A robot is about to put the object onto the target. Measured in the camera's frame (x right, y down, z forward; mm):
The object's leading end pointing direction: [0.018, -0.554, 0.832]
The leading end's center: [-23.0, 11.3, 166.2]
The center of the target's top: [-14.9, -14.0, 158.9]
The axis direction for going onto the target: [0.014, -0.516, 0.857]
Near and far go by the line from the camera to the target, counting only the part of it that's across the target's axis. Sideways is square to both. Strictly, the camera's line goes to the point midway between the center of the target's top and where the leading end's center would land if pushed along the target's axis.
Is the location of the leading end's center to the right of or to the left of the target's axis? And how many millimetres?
1.5 mm left
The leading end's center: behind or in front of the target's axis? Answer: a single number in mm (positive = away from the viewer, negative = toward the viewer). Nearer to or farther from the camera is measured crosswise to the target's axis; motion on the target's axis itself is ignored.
+26.6
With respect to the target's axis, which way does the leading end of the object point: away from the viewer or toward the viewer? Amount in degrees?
3° toward
